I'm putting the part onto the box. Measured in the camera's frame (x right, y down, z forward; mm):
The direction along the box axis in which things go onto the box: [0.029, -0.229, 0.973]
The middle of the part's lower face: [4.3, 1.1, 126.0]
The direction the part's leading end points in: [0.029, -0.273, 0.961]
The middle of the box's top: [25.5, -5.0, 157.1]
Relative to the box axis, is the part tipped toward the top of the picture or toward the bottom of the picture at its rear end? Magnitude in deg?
down, 3°
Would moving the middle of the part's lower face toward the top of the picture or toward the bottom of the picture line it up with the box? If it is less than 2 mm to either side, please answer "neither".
neither
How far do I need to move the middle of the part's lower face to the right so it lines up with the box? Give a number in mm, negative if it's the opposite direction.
20.2
